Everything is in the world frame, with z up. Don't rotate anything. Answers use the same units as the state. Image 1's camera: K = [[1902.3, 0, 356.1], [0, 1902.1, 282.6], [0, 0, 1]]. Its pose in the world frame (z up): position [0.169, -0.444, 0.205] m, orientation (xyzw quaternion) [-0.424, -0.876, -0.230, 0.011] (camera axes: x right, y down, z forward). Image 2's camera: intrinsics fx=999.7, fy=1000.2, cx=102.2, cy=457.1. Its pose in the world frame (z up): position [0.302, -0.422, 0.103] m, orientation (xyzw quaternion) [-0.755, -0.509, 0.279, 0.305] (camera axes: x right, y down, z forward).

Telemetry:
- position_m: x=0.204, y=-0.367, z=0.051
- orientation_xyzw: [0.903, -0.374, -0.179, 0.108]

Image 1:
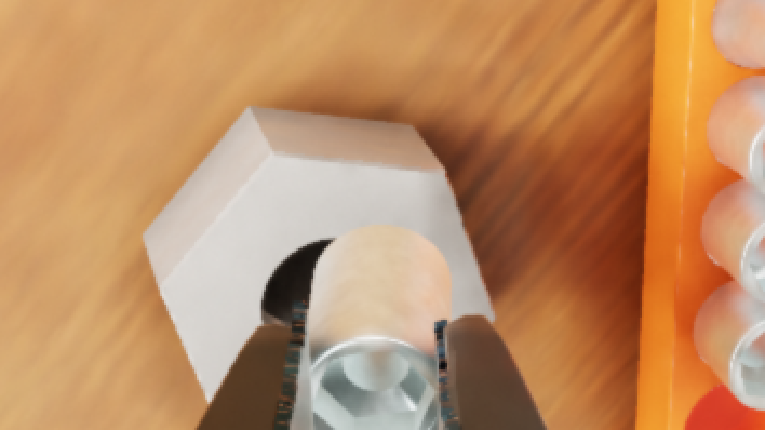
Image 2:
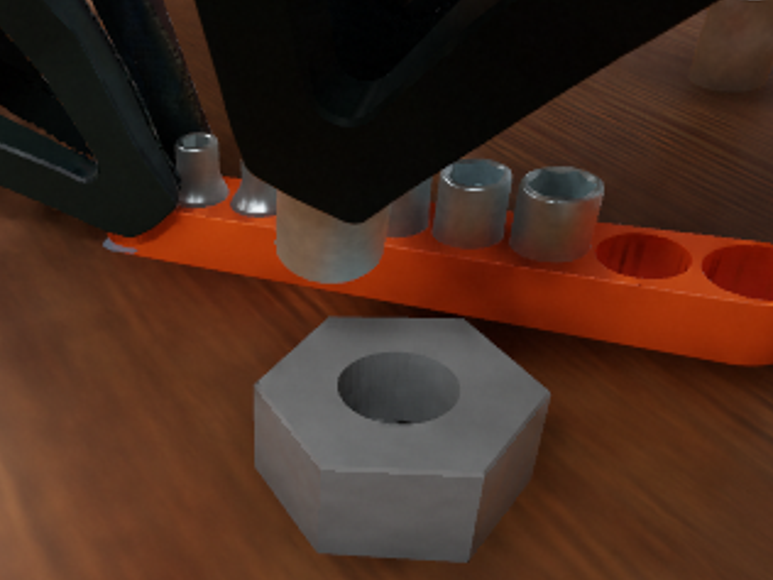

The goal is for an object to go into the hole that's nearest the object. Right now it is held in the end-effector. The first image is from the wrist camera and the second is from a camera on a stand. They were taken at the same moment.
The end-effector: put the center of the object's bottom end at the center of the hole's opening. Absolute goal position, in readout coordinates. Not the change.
x=0.213, y=-0.361, z=0.032
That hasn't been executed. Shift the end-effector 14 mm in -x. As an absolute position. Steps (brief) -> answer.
Now at x=0.204, y=-0.367, z=0.051
Move by x=-0.014, y=0.000, z=0.000
x: 0.204 - 0.014 = 0.190
y: -0.367 + 0.000 = -0.367
z: 0.051 + 0.000 = 0.051
Answer: x=0.190, y=-0.367, z=0.051
